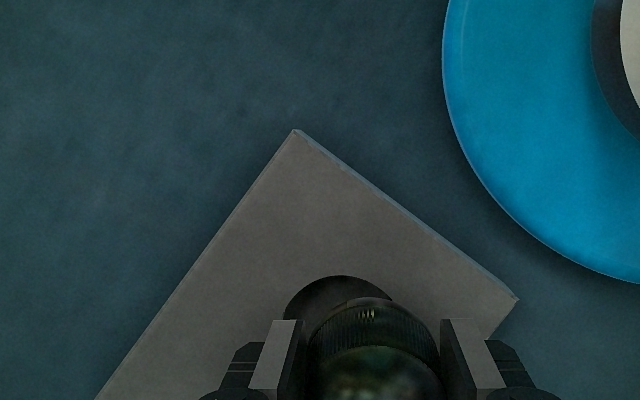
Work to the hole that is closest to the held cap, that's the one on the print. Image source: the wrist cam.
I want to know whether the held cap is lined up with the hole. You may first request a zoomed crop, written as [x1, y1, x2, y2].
[230, 90, 540, 400]
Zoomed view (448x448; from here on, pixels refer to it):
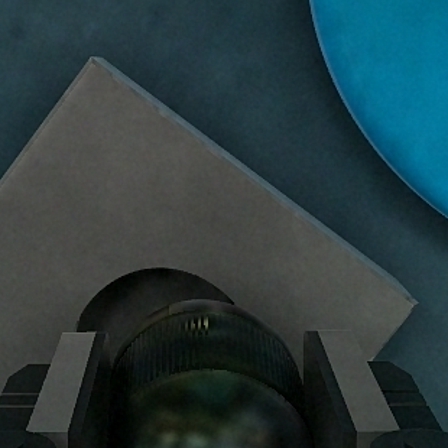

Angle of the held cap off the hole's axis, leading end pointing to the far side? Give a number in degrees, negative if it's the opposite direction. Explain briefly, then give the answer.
Leading end at (205, 386)
10 mm back along its center line: (206, 420)
If it were straight, that would be at (205, 407)
The difference has a component of 13.7 px to the far side
At about 6.64 px/mm, that's 13.7 / 6.64 = 2.1 mm
Its tail end leans asin(2.1 / 10) = 12° that way, so its leading end points to the near side
So: -12

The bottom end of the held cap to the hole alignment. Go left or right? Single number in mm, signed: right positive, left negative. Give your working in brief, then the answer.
Leading end at (205, 386), hole at (163, 366)
Gap along the axis ≈ 10.0 mm
Pushed straight in, it lands at (204, 367)
Its miss has a component of 41.2 px right
Scale that way ≈ 6.04 px/mm
Offset = 41.2 / 6.04 = 6.8 mm
So: -6.8

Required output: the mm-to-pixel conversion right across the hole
6.0

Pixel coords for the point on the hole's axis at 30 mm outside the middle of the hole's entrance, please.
(156, 431)

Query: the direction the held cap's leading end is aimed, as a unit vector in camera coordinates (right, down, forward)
[0.05, -0.30, 0.95]
